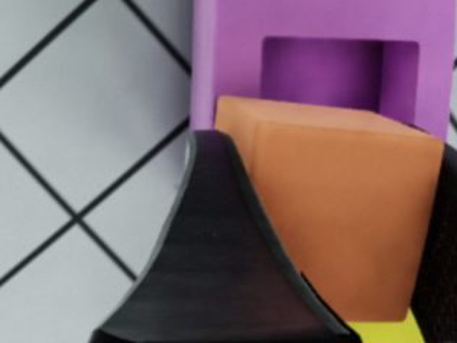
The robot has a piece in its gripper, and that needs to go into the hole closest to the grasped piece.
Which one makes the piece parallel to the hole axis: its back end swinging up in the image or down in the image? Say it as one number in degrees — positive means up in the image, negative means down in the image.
-1.4

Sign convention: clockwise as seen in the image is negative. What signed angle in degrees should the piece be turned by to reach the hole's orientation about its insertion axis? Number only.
5.2

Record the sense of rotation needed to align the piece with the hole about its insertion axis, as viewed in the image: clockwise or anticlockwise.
anticlockwise

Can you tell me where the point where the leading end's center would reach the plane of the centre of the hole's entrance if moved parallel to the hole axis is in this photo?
(284, 180)

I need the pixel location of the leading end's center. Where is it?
(285, 181)

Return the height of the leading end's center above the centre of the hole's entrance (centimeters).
0.10 cm

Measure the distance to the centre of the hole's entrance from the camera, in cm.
14.8 cm

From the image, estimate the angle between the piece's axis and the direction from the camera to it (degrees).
21.8°

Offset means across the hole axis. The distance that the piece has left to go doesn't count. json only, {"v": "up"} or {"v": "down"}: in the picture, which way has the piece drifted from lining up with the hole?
{"v": "down"}

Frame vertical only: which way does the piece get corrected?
Toward the top

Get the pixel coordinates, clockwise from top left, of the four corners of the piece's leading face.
(217, 94), (372, 110), (345, 260), (195, 251)

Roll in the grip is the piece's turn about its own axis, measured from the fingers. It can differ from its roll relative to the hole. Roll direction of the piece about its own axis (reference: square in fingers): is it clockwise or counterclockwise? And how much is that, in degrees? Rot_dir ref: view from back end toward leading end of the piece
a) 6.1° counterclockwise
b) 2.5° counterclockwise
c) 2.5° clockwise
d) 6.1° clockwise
d

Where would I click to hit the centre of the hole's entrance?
(339, 121)

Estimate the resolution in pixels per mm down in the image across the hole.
4.7

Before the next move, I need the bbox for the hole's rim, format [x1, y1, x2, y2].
[252, 35, 420, 203]
